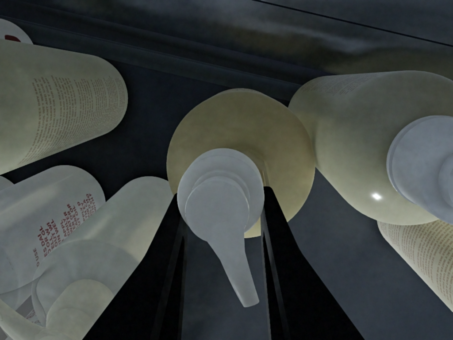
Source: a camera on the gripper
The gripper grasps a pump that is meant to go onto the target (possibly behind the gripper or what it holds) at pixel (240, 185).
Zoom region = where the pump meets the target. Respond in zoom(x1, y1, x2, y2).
zoom(170, 100, 330, 260)
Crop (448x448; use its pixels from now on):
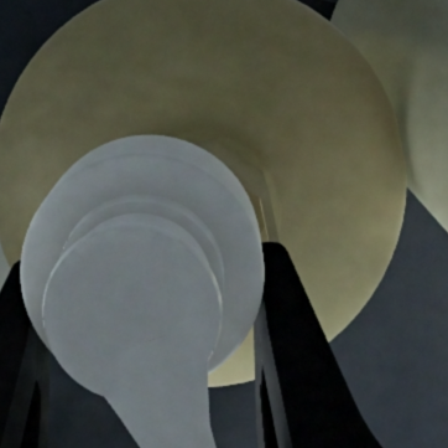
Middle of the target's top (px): [197, 239]
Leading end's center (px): [149, 244]
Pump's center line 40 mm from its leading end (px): [131, 316]
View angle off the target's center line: 14.2°

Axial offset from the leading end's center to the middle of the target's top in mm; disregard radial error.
Can't tell exactly from nearly end-on: about 7 to 25 mm. A side view would help.
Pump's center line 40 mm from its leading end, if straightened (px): [132, 345]
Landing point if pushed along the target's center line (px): [152, 227]
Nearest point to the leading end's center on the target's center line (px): [197, 257]

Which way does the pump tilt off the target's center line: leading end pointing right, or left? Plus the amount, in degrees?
Right, 0.2°

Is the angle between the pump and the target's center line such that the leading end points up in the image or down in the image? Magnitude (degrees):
Down, 4.2°

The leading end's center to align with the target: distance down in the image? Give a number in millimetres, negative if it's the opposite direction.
1.7
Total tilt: 4.2°
